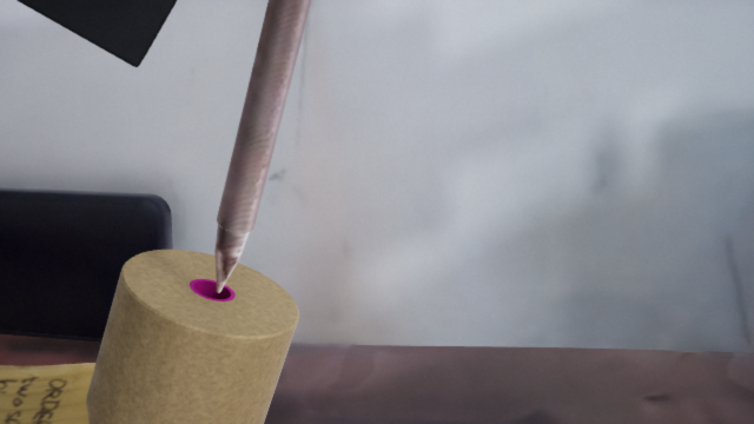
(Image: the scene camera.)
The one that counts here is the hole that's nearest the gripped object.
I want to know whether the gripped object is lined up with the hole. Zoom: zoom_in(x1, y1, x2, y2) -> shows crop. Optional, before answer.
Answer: zoom_in(140, 160, 340, 360)
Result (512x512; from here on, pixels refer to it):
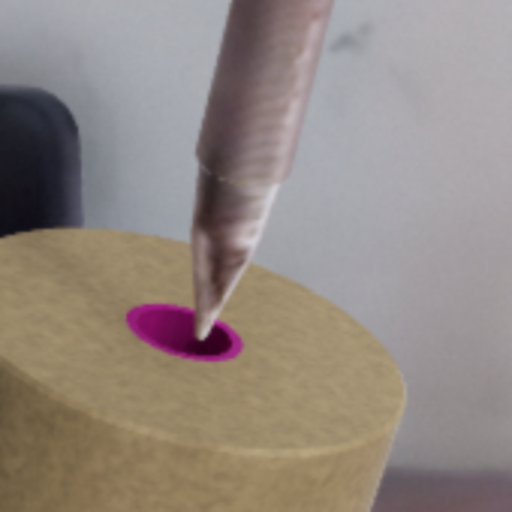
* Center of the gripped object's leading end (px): (200, 337)
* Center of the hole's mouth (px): (184, 332)
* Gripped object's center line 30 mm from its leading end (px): (263, 79)
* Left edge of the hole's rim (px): (136, 318)
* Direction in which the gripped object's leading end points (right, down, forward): [-0.27, 0.88, 0.40]
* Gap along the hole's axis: 3 mm
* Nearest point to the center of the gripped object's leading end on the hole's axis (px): (193, 303)
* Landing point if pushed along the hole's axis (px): (191, 366)
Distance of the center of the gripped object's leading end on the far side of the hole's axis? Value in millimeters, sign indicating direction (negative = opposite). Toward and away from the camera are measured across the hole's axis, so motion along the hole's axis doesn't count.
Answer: -8
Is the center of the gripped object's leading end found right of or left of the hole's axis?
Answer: Right
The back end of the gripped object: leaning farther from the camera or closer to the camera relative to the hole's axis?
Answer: Closer
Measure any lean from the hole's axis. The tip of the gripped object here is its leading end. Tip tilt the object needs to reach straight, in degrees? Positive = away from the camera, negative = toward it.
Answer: -6°
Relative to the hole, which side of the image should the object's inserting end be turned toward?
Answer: Left
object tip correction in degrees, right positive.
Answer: -3
